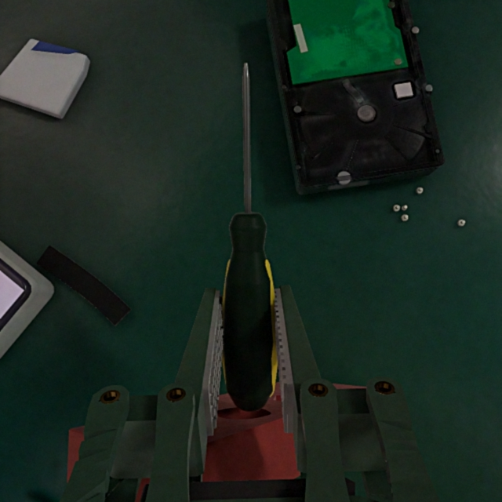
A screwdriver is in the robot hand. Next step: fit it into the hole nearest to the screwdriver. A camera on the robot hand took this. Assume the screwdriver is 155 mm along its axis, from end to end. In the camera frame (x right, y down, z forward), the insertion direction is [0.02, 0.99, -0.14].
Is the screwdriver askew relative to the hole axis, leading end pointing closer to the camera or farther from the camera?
farther
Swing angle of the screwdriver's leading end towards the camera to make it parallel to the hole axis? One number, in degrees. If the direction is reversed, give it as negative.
18.5
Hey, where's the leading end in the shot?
(250, 406)
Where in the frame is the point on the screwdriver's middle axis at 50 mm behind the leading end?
(249, 306)
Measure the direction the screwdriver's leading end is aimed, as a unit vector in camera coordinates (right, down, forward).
[0.01, 0.98, 0.19]
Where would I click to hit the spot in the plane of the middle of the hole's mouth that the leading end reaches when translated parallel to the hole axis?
(250, 411)
